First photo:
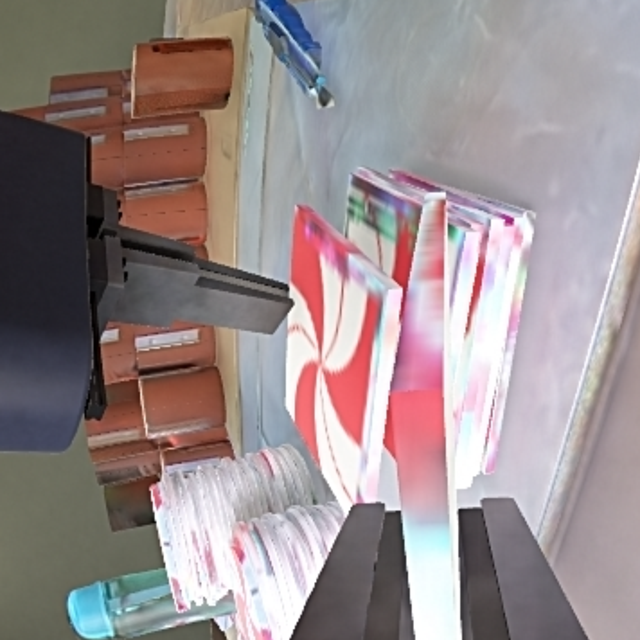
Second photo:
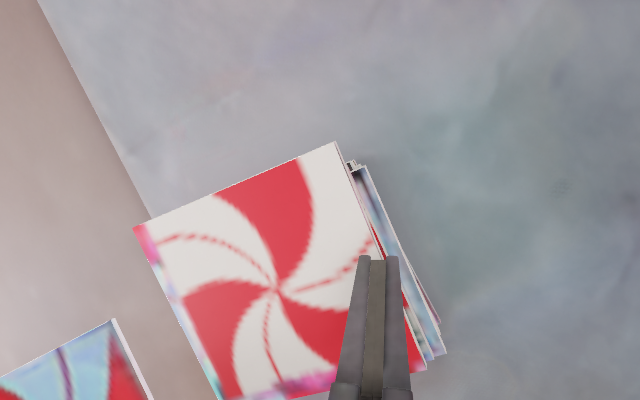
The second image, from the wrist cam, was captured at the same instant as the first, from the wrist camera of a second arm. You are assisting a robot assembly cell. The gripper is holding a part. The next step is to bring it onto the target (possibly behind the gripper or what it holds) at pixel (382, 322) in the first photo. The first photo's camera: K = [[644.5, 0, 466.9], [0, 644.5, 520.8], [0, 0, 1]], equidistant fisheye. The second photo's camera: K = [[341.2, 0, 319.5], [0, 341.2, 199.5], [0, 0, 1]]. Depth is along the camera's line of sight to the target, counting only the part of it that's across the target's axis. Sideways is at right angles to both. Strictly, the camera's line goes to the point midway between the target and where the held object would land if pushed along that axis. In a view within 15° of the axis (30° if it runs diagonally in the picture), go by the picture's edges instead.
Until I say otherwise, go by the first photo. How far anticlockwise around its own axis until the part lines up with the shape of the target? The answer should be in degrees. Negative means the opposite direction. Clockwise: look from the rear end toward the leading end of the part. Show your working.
Across its leading end, its midline runs from (327, 463) to (345, 237)
Matched to the target, that would run from (329, 465) to (343, 236)
So it's rolled about 2° clockwise
Answer: 2
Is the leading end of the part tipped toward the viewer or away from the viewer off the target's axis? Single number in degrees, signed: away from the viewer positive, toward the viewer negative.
0
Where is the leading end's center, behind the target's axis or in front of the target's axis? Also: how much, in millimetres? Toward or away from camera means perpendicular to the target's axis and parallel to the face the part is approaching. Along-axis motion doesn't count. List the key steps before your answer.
The first photo: leading end at (334, 360), target at (382, 322)
The second photo: leading end at (275, 290), target at (298, 300)
Let g be the gap along the axis, d the offset away from the first photo's camera, and s the offset downward in the first photo
s ≈ 13.1 mm
In the first photo it looks 20.0 mm out along the axis: 0.92 g + 0.4 d - 0.01 s = 20.0
In the second photo it looks 1.0 mm out along the axis: 0.54 g - 0.82 d - 0.19 s = 1.0
Solving: g = 18.4 mm, d = 7.9 mm
Answer: behind, 7.9 mm
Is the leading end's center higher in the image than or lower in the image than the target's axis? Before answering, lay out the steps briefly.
Leading end at (334, 360), target at (382, 322)
Gap along the axis ≈ 18.4 mm
Pushed straight on, it lands at (377, 355)
Its miss has a component of 32.8 px toward the bottom of the picture
Scale that way ≈ 2.51 px/mm
Offset = 32.8 / 2.51 = 13.1 mm
Answer: lower
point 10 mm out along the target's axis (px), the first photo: (358, 324)
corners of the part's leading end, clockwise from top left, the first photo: (305, 203), (403, 288), (371, 538), (294, 404)
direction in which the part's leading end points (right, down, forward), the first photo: [0.86, -0.20, 0.47]
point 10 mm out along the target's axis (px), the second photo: (292, 311)
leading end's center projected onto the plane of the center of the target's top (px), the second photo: (287, 273)
